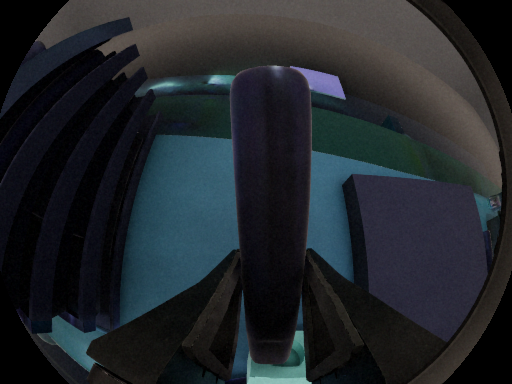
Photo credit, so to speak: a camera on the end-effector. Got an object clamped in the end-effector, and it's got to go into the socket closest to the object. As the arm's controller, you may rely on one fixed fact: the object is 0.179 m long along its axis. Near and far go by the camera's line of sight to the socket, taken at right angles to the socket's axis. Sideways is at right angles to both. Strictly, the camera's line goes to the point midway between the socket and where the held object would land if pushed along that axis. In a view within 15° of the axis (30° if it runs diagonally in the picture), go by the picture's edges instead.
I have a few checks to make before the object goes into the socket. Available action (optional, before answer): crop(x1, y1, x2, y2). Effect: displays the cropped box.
crop(170, 174, 380, 384)
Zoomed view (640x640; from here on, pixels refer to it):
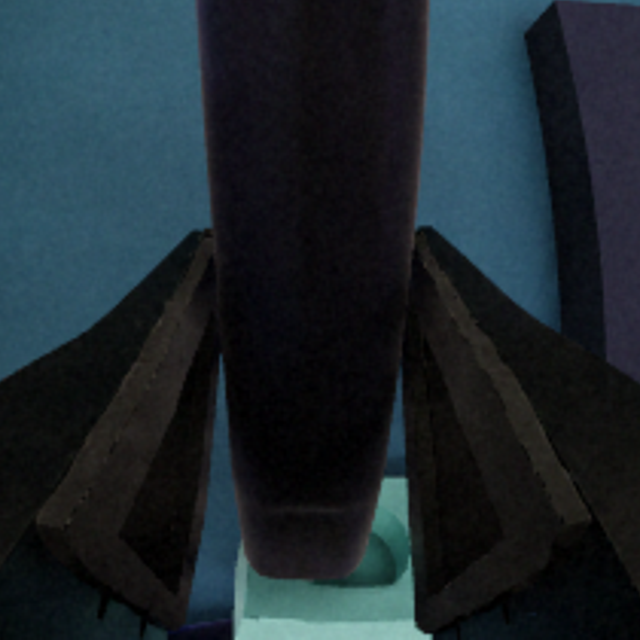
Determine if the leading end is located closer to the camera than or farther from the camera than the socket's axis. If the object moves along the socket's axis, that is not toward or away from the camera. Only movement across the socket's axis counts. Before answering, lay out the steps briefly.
Leading end at (305, 538), socket at (347, 543)
Gap along the axis ≈ 11.3 mm
Pushed straight in, it lands at (297, 557)
Its miss has a component of 28.0 px closer to the camera
Scale that way ≈ 2.71 px/mm
Offset = 28.0 / 2.71 = 10.3 mm
Final answer: Closer
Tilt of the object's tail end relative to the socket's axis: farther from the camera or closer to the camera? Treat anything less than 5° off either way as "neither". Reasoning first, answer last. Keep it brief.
If it were straight, the object would be seen about 34° from end-on
It's seen about 26° from end-on
Its tail end leans 34 - 26 = 8° closer to the camera, so its leading end points farther from the camera
Final answer: Closer
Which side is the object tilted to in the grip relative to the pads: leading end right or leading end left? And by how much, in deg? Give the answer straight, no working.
1° right
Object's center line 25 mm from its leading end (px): (307, 495)
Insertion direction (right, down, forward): [-0.13, 0.98, 0.16]
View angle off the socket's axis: 34°
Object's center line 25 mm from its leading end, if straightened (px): (323, 487)
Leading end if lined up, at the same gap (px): (357, 524)
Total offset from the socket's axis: 15.6 mm
